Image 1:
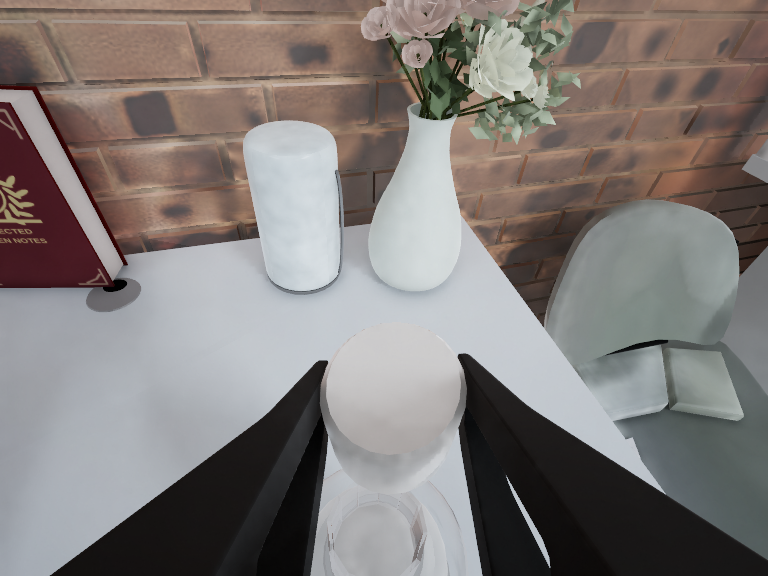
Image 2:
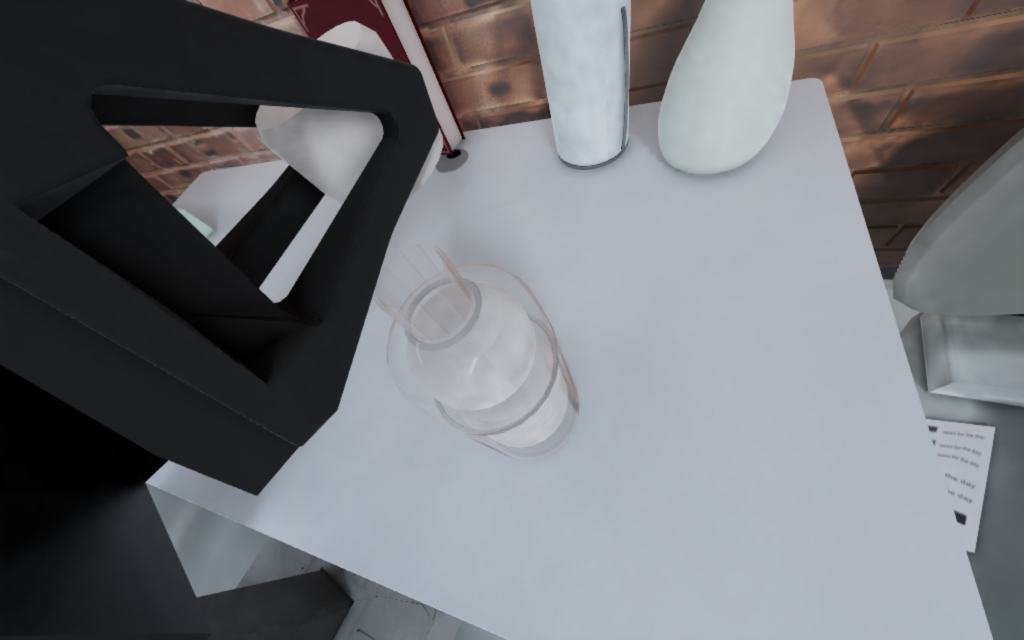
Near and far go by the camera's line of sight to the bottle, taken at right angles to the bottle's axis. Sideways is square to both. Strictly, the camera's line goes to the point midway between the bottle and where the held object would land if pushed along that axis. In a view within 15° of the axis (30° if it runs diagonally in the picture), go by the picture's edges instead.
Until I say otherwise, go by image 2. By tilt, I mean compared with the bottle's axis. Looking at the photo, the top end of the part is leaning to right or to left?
left
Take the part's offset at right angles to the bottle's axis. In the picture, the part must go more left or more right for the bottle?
More left
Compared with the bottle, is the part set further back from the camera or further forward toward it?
Further back
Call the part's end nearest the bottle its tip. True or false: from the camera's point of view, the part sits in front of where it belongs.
False
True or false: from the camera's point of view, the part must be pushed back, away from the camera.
False
